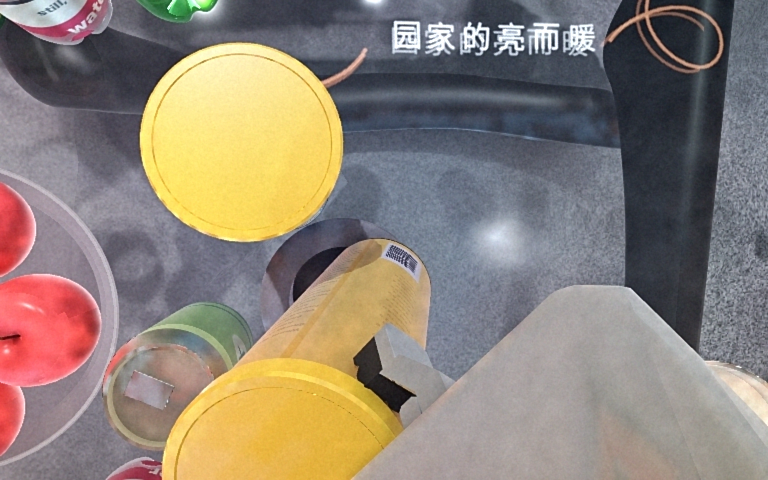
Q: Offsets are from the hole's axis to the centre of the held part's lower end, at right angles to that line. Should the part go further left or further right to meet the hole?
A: left
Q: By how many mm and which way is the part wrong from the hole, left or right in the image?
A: 22.5 mm right
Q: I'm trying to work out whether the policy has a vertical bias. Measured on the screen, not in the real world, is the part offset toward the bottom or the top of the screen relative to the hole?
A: Top
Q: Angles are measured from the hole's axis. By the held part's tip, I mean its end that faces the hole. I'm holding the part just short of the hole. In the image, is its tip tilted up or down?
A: Up
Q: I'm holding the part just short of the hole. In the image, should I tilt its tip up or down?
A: Down
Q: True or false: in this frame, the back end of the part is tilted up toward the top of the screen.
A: False
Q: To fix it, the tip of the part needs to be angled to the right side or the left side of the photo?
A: It needs to be angled to the left side.
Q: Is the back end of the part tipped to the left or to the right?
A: left
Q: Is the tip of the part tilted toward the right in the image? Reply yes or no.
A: yes
